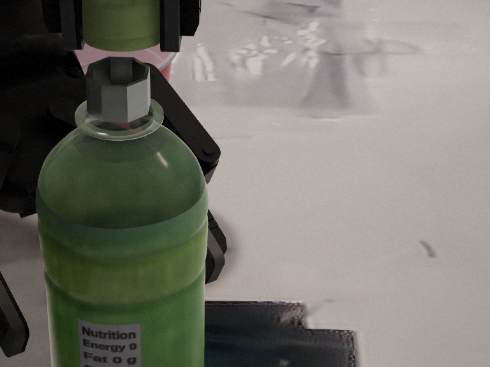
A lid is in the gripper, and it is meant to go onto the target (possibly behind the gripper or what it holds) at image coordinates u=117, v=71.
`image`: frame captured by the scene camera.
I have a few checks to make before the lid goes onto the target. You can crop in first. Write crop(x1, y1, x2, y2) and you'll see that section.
crop(60, 0, 210, 150)
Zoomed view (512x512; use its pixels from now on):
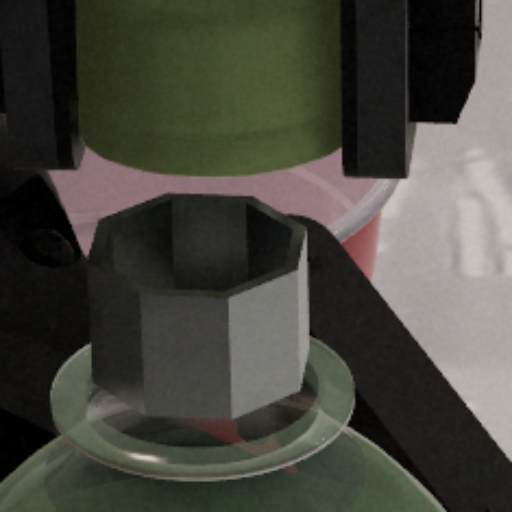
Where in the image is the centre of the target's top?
[197, 244]
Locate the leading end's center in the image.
[216, 126]
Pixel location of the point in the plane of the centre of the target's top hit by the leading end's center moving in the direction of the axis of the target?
[219, 217]
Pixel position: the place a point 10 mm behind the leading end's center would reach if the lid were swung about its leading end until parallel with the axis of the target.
[213, 40]
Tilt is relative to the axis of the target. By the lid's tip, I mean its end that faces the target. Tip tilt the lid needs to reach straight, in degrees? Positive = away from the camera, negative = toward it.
+6°
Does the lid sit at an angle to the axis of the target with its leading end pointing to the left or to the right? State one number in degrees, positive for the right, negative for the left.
0
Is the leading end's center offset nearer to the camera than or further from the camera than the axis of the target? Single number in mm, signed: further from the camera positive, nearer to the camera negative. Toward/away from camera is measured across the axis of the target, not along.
6
